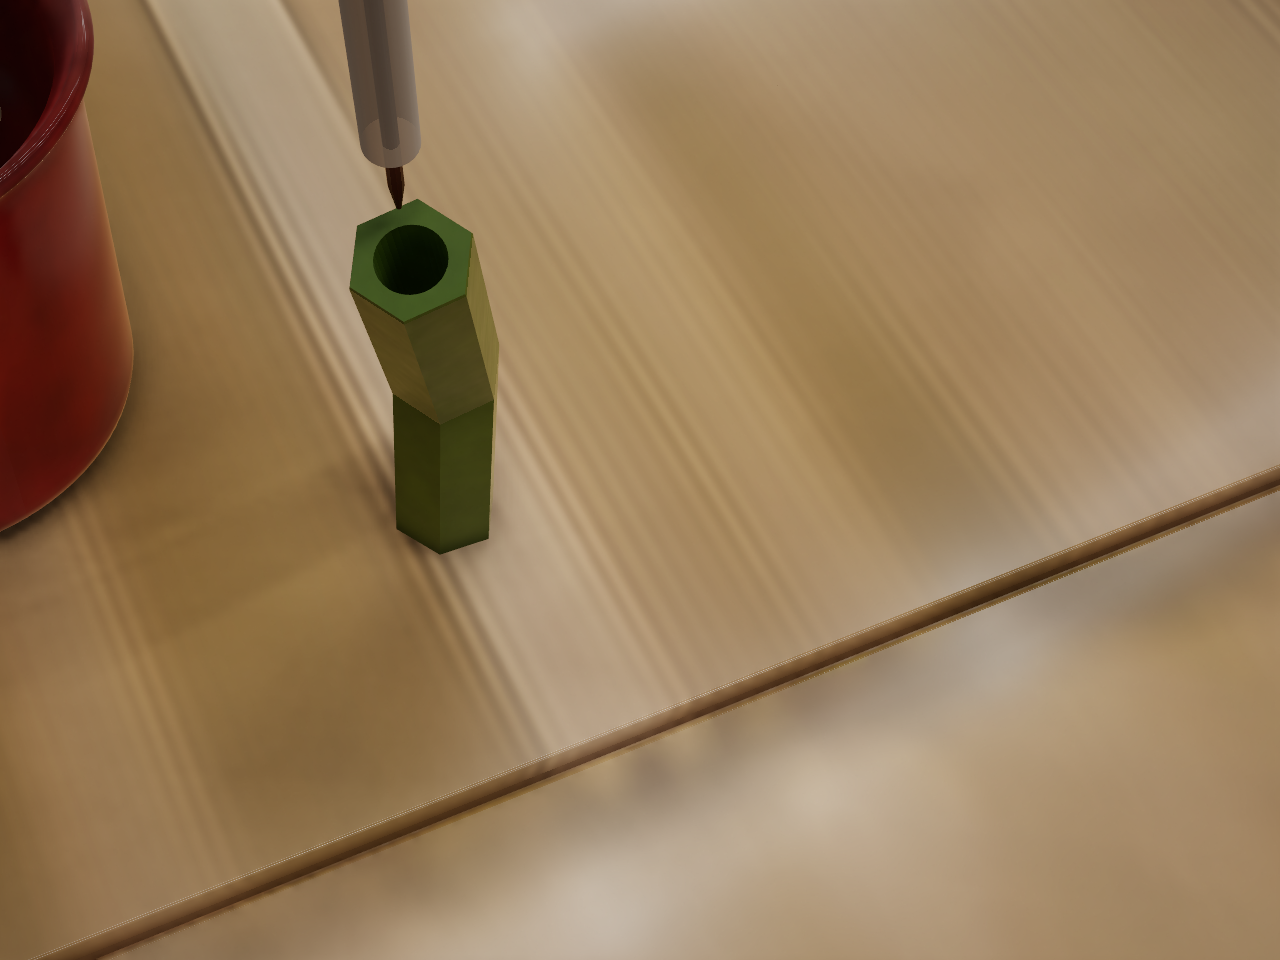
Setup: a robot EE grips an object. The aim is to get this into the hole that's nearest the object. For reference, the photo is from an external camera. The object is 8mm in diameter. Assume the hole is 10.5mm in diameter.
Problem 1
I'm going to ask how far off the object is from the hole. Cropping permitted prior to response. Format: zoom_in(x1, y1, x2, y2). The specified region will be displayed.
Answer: zoom_in(290, 90, 590, 390)
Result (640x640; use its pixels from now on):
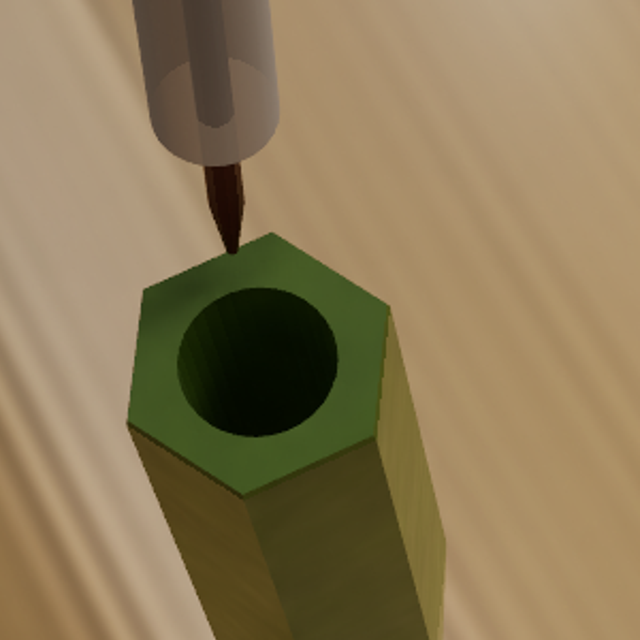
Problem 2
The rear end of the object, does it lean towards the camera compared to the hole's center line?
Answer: No
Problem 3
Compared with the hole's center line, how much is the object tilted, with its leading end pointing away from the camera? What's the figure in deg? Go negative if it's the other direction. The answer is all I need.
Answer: -6
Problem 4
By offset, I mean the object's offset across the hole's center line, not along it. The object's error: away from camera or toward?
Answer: Away from the camera.
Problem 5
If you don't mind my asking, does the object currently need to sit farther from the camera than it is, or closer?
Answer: closer
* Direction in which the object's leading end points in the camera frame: [-0.05, 0.40, 0.91]
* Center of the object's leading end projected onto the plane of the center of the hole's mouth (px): (237, 266)
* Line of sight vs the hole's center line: 24 degrees
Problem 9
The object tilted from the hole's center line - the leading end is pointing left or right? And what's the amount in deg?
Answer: 6 degrees left
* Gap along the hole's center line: 2.6 mm
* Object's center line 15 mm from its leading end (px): (215, 120)
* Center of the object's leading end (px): (232, 249)
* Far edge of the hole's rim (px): (235, 291)
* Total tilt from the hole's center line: 8 degrees
